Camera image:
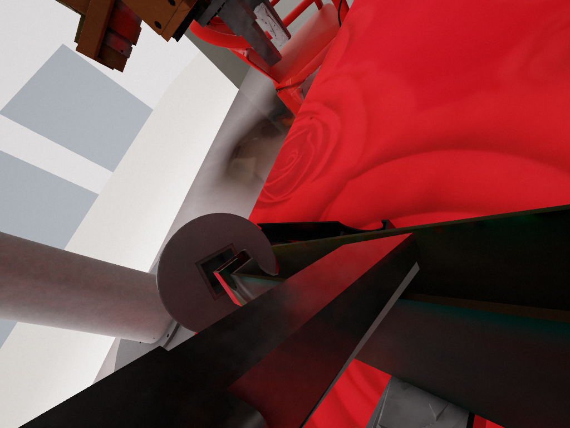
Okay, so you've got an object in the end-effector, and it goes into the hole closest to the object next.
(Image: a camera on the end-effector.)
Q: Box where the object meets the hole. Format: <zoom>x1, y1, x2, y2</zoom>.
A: <zoom>170, 200, 310, 340</zoom>
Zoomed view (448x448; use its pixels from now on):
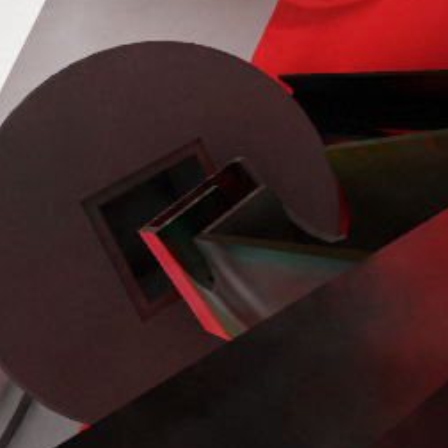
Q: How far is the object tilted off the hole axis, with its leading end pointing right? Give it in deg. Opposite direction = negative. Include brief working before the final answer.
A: Leading end at (221, 241)
50 mm back along its center line: (332, 257)
If it were straight, that would be at (327, 253)
The difference has a component of 4.3 px right
At about 6.19 px/mm, that's 4.3 / 6.19 = 0.7 mm
Its rear end leans asin(0.7 / 50) = 1° that way, so its leading end points left
Final answer: -1
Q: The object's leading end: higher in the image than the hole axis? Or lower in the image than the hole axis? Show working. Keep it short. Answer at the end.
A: Leading end at (221, 241), hole at (172, 226)
Gap along the axis ≈ 29.3 mm
Pushed straight in, it lands at (182, 237)
Its miss has a component of 11.2 px down in the image
Scale that way ≈ 4.43 px/mm
Offset = 11.2 / 4.43 = 2.5 mm
Final answer: Lower
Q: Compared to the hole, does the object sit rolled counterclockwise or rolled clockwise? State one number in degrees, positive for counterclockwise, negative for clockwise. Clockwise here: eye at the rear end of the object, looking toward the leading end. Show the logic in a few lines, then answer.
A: Across its leading end, its midline runs from (172, 281) to (266, 205)
Matched to the hole, that would run from (168, 274) to (270, 211)
So it's rolled about 7° counterclockwise
Final answer: 7
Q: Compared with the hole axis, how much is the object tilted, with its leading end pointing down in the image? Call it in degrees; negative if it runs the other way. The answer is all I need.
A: -1
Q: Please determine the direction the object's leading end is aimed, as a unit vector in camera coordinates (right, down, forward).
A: [-0.49, 0.17, 0.86]
